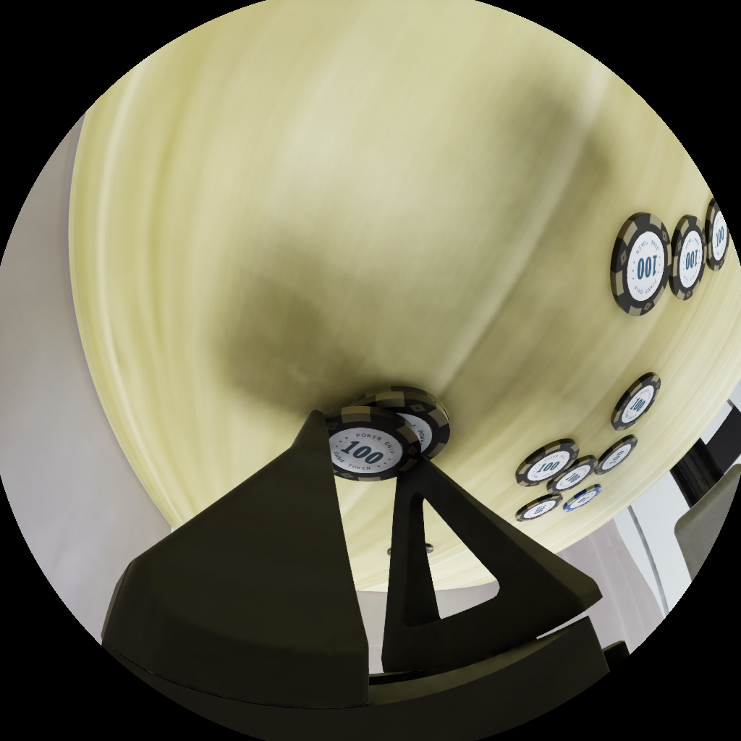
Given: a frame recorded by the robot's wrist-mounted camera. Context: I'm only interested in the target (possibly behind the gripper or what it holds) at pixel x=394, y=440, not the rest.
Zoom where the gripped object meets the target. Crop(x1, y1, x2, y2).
crop(180, 270, 510, 600)
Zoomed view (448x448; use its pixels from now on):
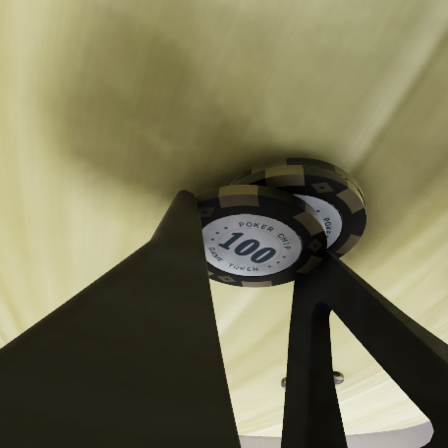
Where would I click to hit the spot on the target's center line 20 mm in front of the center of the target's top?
(296, 297)
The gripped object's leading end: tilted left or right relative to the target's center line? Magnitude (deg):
Right, 2°
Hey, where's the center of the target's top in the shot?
(291, 231)
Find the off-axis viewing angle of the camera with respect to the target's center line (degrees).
51°
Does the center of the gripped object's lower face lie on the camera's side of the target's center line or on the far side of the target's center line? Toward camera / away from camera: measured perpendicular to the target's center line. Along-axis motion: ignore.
Far side
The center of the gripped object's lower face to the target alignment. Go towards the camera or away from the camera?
Towards
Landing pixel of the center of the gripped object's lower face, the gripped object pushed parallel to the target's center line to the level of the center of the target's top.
(249, 236)
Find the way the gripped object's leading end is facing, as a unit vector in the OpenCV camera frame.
[0.04, -0.58, 0.81]
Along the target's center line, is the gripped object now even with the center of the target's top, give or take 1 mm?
Yes
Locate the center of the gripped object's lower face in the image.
(249, 239)
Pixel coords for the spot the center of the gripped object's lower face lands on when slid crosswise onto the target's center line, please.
(291, 233)
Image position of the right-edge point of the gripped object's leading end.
(325, 238)
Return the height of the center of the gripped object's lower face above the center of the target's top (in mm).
0.8 mm
